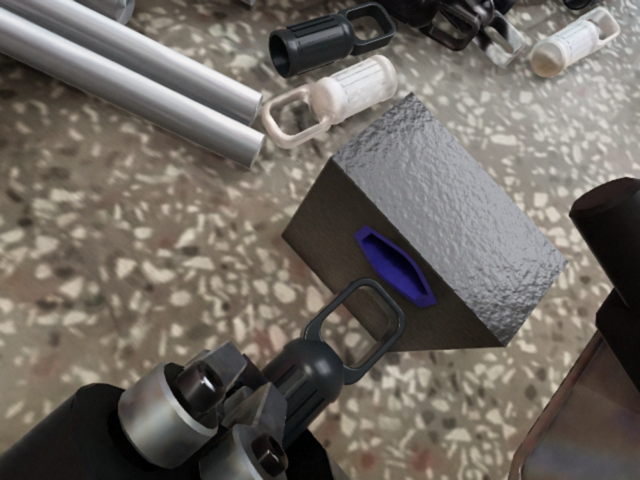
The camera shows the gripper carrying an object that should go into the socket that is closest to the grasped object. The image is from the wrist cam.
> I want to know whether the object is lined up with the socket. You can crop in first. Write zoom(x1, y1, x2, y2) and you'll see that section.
zoom(270, 180, 510, 420)
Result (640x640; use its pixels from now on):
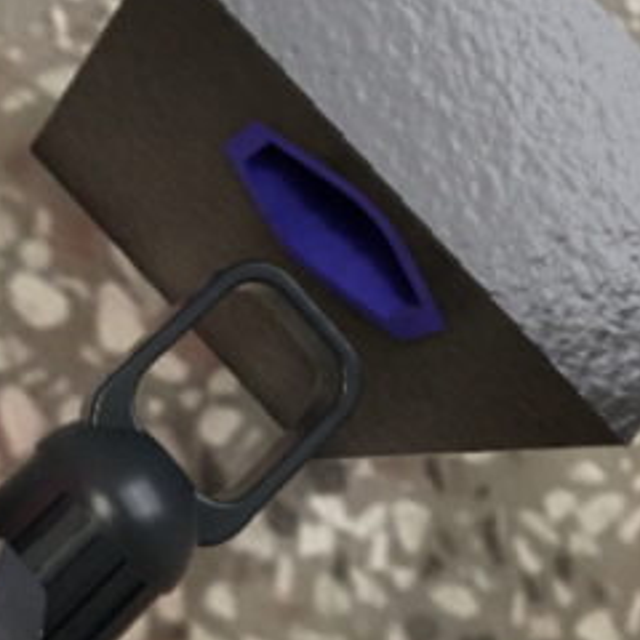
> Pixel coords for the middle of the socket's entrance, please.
(330, 234)
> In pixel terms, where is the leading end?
(310, 311)
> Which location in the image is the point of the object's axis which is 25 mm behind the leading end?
(192, 428)
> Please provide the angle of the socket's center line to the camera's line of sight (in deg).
64
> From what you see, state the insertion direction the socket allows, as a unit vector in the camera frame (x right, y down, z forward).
[0.69, -0.62, 0.37]
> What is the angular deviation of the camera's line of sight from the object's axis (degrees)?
71
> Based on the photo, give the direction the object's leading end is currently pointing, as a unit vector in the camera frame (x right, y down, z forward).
[0.72, -0.62, 0.30]
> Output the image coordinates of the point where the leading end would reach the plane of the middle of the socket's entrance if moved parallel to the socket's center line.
(337, 282)
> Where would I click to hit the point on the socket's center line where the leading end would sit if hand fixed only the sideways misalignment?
(301, 263)
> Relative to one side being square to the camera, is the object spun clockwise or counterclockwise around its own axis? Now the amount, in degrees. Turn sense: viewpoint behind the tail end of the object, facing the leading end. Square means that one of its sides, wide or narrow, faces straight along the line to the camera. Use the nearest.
11° clockwise
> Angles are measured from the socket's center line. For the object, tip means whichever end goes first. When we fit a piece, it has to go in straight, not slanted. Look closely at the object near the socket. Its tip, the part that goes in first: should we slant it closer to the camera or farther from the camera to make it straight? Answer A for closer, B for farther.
B
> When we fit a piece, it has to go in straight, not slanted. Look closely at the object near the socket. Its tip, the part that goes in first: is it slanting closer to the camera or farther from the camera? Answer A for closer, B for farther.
A
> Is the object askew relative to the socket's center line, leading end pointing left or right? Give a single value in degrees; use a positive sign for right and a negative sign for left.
2
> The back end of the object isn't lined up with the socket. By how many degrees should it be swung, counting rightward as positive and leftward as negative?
+2°
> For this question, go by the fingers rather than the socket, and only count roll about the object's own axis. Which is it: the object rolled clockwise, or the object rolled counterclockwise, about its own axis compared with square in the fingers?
Counterclockwise
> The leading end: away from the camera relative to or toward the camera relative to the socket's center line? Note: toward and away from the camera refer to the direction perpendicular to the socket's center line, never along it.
Away
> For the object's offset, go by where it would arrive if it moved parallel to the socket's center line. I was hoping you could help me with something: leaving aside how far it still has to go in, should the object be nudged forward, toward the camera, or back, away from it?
forward
